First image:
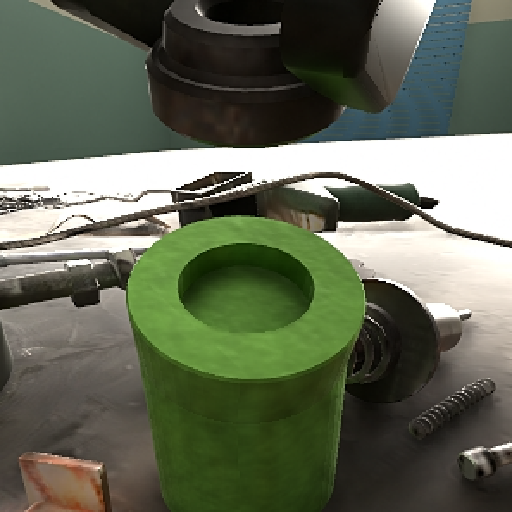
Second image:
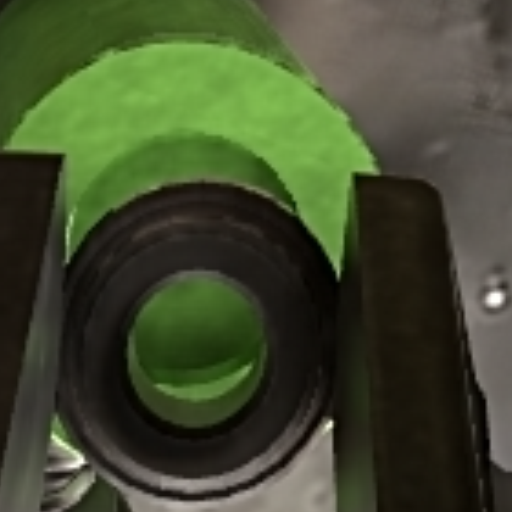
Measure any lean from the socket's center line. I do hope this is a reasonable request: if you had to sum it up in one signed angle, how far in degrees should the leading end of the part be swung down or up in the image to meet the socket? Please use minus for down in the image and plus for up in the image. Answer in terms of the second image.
+3.2°
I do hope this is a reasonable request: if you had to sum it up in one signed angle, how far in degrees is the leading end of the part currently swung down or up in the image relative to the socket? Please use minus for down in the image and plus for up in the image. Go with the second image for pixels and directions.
-3.2°
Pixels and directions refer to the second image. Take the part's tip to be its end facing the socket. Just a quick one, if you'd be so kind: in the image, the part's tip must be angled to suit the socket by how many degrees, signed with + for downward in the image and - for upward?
-3.2°
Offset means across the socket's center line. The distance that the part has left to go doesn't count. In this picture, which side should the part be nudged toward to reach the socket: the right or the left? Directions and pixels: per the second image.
It should be nudged toward the left.
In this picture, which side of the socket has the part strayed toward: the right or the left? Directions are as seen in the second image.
It has strayed toward the right.
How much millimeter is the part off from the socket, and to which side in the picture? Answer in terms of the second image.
2 mm to the right
